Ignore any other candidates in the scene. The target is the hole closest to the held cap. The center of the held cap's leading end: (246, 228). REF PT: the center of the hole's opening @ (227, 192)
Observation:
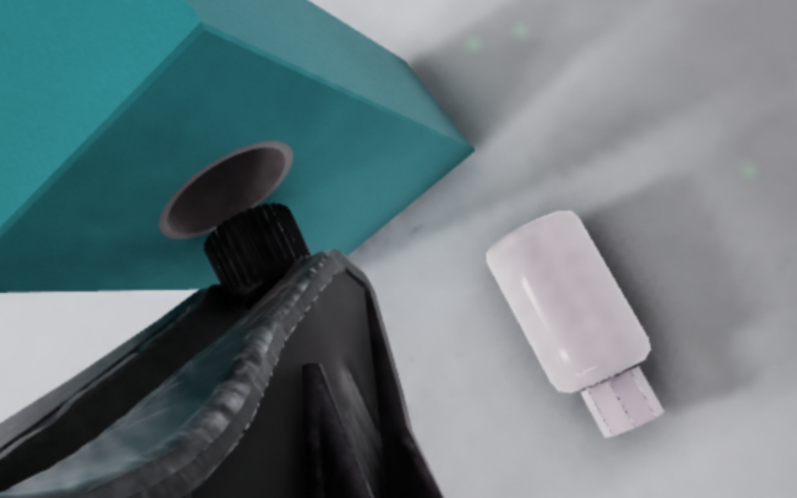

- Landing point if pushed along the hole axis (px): (236, 212)
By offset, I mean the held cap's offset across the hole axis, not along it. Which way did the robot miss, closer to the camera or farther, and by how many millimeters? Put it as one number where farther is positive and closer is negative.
+9.3 mm
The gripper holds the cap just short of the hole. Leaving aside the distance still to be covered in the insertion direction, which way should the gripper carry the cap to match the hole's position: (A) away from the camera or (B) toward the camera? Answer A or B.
B
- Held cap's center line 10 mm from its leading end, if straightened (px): (276, 276)
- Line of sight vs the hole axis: 67°
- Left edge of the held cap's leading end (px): (203, 249)
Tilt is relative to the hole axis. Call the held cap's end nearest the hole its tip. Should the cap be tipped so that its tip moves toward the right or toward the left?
Its tip should move toward the left.
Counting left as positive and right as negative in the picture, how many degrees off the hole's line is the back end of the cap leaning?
6°
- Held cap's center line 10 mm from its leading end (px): (270, 279)
